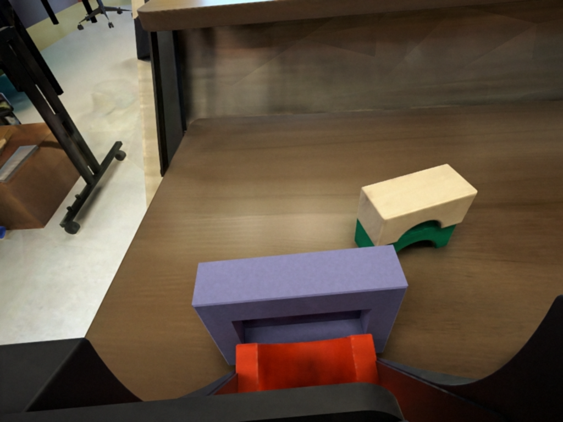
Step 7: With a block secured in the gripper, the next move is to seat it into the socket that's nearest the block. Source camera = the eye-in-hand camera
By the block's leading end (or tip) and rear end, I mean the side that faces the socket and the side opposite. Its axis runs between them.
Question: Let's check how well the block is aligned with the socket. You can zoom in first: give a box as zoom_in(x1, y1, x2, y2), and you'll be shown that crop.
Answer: zoom_in(200, 182, 440, 422)
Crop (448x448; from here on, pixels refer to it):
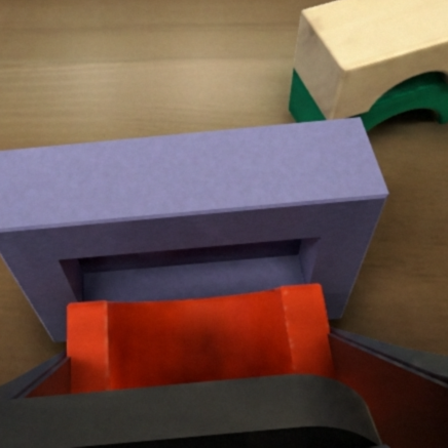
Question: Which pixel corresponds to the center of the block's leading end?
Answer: [192, 297]
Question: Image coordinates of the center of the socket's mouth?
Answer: [191, 277]
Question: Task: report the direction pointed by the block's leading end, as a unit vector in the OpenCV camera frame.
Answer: [-0.06, -0.89, 0.46]
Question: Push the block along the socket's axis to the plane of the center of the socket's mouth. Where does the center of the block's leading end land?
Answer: [190, 274]
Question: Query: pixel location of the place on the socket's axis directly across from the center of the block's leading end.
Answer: [193, 300]
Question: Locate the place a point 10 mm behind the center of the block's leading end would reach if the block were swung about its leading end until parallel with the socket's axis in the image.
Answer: [196, 338]
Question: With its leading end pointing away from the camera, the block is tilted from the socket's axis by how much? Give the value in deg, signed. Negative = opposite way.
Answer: -17
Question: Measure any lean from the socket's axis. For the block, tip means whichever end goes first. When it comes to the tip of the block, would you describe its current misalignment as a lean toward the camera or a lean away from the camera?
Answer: Toward
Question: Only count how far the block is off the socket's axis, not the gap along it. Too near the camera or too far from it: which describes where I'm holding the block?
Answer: Too near the camera.
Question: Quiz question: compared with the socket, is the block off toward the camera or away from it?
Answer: Toward it
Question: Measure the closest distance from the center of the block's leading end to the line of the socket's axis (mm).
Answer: 2.1
